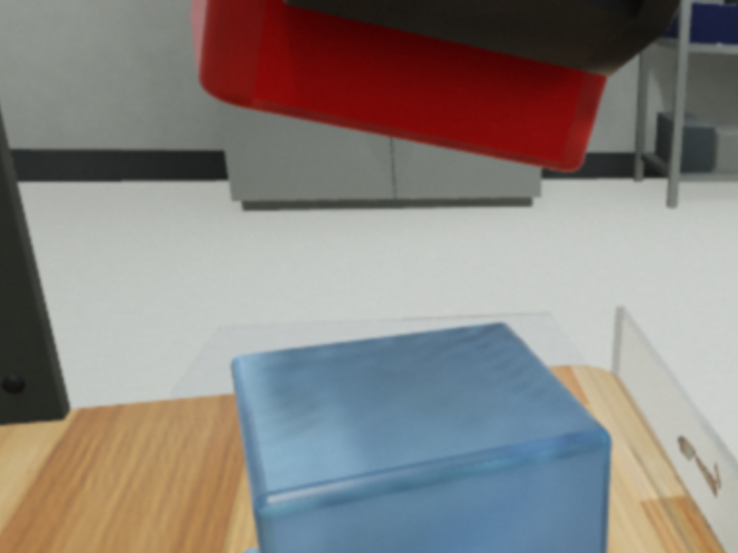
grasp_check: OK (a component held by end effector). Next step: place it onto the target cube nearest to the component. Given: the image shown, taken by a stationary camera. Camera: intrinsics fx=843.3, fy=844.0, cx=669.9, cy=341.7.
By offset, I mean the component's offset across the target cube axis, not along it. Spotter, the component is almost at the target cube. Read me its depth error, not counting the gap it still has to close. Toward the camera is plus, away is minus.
-6.6 mm
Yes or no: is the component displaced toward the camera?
No
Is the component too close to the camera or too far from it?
Too far
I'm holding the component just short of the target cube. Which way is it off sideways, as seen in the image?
Left.
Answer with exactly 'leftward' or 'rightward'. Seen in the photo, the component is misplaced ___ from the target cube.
leftward
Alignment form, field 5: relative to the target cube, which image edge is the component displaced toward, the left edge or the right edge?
Left edge
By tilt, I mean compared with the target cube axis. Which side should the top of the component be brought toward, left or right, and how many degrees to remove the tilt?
Left, 14°
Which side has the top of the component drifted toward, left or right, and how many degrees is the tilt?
Right, 14°
